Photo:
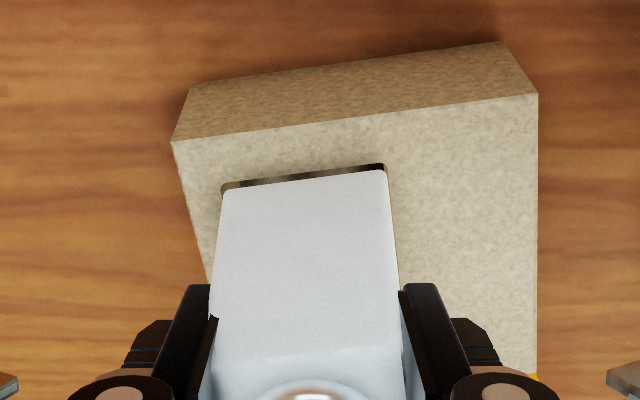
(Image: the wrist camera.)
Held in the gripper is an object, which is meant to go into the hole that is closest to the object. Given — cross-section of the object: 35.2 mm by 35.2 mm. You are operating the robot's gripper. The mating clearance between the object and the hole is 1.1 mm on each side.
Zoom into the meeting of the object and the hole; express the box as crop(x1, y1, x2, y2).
crop(80, 30, 450, 400)
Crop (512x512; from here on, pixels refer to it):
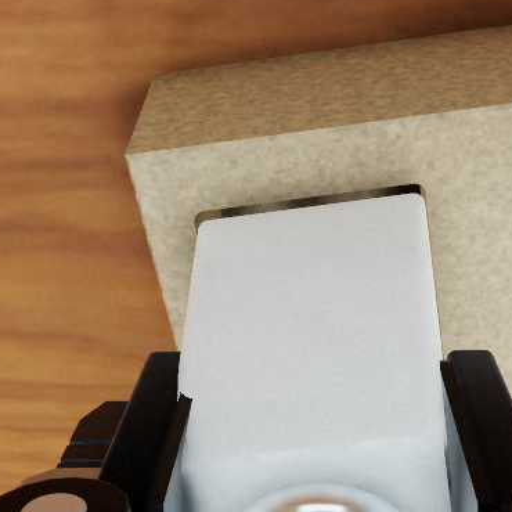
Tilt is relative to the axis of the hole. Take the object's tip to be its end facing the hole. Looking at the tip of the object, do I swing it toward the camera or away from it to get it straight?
Toward
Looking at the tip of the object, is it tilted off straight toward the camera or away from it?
Away
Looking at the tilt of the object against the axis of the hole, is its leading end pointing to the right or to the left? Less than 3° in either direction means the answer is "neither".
neither
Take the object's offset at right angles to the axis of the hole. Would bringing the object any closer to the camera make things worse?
Yes
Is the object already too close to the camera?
Yes
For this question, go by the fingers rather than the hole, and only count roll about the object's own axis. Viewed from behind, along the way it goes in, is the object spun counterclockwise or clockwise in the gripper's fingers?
counterclockwise
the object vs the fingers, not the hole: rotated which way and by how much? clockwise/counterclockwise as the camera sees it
counterclockwise, 8°
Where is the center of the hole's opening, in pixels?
(324, 294)
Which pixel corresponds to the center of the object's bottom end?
(325, 305)
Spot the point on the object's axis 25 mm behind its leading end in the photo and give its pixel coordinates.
(324, 386)
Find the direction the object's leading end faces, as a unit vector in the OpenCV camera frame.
[0.00, -0.39, 0.92]
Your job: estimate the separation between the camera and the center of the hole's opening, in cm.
17.4 cm
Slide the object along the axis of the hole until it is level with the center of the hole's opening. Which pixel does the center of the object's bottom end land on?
(325, 282)
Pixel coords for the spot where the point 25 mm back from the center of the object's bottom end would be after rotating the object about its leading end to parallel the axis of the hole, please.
(326, 405)
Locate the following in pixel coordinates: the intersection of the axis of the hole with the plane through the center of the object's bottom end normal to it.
(324, 317)
